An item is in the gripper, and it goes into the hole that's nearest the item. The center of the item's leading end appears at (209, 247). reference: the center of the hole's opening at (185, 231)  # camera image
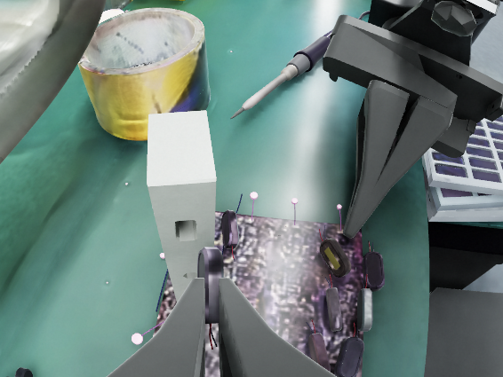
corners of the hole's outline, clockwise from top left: (173, 221), (196, 219), (197, 240), (176, 241)
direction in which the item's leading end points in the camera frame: [-0.01, -0.93, 0.36]
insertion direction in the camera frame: [-0.12, -0.71, 0.70]
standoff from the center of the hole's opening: 5.0 mm
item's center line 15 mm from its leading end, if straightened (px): (216, 297)
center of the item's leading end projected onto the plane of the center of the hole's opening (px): (207, 231)
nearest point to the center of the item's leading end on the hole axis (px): (187, 246)
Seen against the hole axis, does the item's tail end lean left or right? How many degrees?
left, 6 degrees
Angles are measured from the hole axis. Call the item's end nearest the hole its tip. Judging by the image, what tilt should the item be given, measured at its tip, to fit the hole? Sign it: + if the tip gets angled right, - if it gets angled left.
-6°
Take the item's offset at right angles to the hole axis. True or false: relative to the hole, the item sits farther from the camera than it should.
True
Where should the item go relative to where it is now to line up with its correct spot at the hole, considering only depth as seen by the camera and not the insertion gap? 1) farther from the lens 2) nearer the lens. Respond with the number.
2
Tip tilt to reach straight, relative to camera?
24° away from the camera.
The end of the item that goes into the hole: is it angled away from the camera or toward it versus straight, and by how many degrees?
Toward the camera, 24°
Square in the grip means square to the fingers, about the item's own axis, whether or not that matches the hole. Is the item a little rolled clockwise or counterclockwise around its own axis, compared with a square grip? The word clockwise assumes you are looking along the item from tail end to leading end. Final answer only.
clockwise
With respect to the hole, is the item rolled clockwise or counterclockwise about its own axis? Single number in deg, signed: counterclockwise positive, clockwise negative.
-13
